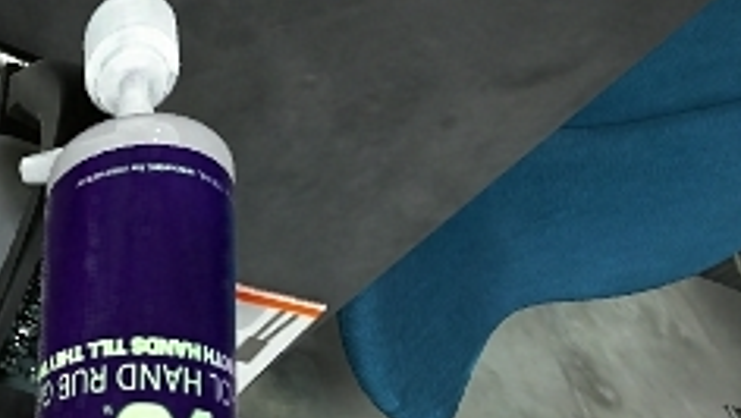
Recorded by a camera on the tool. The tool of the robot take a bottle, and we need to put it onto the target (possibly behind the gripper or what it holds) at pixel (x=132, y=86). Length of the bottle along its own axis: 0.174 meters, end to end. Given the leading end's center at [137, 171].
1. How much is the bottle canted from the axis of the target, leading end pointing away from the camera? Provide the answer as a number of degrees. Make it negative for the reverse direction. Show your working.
Leading end at [137, 171]
50 mm back along its center line: [134, 346]
If it were straight, that would be at [147, 317]
The difference has a component of 33.0 px farther from the camera
At about 2.71 px/mm, that's 33.0 / 2.71 = 12.2 mm
Its back end leans asin(12.2 / 50) = 14° that way, so its leading end points closer to the camera
So: -14
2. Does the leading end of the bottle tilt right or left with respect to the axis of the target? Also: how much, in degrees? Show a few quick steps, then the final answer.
Leading end at [137, 171]
50 mm back along its center line: [134, 346]
If it were straight, that would be at [147, 317]
The difference has a component of 14.9 px left
At about 4.36 px/mm, that's 14.9 / 4.36 = 3.4 mm
Its back end leans asin(3.4 / 50) = 4° that way, so its leading end points right
So: right, 4°
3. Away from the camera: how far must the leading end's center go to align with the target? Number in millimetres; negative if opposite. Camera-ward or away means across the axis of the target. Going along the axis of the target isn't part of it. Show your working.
Leading end at [137, 171], target at [132, 86]
Gap along the axis ≈ 34.1 mm
Pushed straight on, it lands at [132, 92]
Its miss has a component of 5.3 px farther from the camera
Scale that way ≈ 3.31 px/mm
Offset = 5.3 / 3.31 = 1.6 mm
So: -1.6
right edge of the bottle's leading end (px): [226, 160]
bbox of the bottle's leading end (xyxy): [53, 107, 226, 220]
